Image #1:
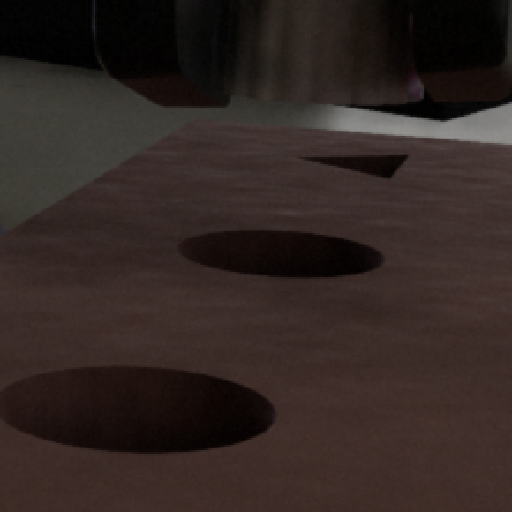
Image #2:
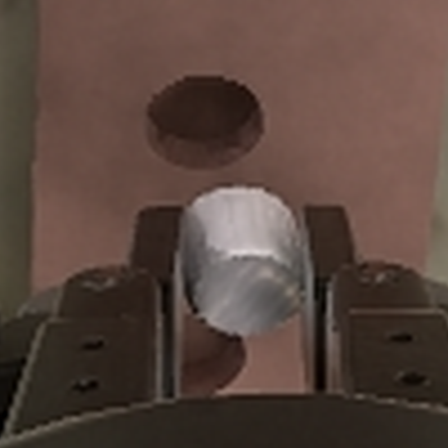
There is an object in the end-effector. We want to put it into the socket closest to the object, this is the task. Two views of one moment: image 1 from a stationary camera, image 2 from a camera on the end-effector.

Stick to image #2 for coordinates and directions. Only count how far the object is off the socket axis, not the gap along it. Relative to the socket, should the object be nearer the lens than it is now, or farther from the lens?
Nearer
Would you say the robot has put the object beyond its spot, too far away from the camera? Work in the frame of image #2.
Yes
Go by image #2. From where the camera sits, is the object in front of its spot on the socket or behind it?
behind
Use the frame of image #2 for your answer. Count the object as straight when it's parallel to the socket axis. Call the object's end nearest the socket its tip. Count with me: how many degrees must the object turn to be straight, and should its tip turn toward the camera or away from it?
2 degrees, toward the camera.
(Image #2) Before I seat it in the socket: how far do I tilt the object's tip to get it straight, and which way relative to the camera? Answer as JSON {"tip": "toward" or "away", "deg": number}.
{"tip": "toward", "deg": 2}
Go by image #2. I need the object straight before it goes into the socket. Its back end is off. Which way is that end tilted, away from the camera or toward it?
Toward the camera.
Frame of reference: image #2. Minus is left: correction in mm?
-3 mm
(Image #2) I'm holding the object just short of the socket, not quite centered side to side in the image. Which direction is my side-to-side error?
Rightward.
